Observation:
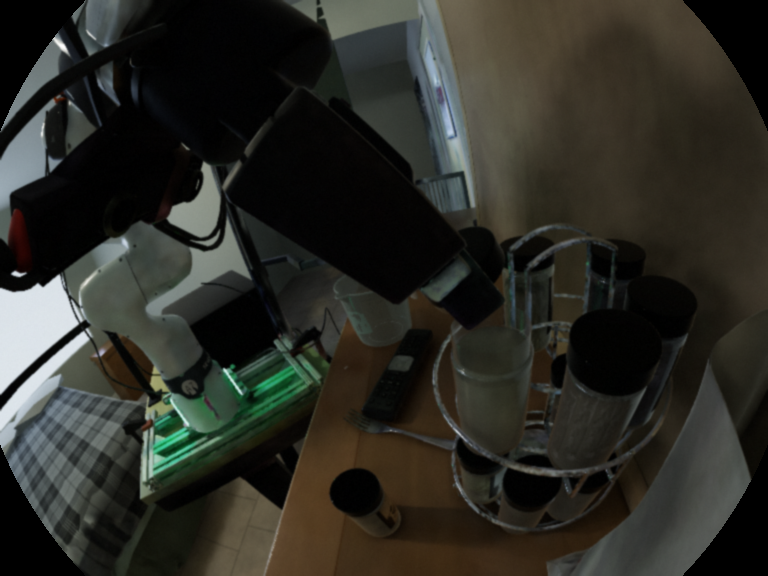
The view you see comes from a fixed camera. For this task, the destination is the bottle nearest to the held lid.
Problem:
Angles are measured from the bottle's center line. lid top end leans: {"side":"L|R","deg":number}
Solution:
{"side":"L","deg":21.0}
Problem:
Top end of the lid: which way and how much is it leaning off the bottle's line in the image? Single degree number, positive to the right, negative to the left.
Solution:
-21.0°
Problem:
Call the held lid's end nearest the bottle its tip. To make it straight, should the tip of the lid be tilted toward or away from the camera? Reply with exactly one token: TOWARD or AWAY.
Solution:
TOWARD
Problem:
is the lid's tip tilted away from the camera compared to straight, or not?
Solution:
yes
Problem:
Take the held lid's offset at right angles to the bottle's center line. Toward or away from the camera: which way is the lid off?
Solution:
Away from the camera
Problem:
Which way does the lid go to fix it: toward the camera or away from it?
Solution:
Toward the camera, 18.4 mm.
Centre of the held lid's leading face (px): [464, 273]
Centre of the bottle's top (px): [491, 347]
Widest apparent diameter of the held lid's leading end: 89 px
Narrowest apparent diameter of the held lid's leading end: 50 px
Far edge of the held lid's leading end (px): [459, 250]
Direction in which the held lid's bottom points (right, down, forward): [0.61, 0.67, 0.43]
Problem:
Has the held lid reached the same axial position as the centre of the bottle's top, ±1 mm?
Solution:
No
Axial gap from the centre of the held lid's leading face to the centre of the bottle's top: 34.0 mm
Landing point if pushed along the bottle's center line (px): [471, 328]
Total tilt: 23.9 degrees
